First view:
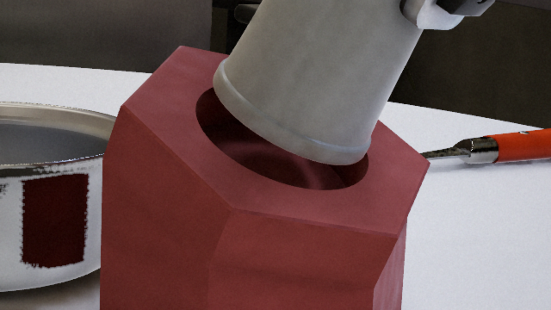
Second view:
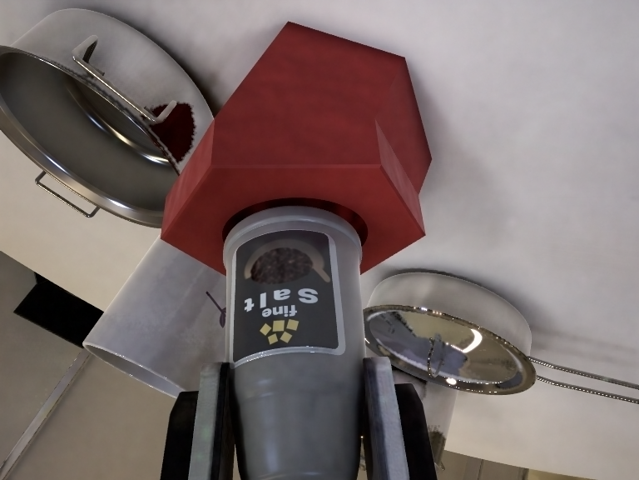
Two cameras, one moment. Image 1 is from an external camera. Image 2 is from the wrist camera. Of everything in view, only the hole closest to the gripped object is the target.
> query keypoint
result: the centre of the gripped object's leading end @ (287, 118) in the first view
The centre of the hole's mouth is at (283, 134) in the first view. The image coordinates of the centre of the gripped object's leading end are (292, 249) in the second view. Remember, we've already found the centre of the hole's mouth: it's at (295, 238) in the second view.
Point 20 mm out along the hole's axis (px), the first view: (309, 71)
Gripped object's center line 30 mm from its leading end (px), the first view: (339, 22)
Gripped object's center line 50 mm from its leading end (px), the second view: (297, 400)
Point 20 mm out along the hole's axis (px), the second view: (297, 293)
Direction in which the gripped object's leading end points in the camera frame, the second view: [-0.06, -0.79, 0.62]
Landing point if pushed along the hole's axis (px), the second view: (292, 237)
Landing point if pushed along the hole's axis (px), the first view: (282, 131)
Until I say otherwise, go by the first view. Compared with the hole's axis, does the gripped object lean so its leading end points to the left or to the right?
Left
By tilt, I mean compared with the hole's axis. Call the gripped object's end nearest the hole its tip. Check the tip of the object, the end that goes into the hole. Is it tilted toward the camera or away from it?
Toward the camera
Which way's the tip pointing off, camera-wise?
Toward the camera.
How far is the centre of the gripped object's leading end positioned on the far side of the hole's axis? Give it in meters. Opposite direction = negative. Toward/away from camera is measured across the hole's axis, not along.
0.0010
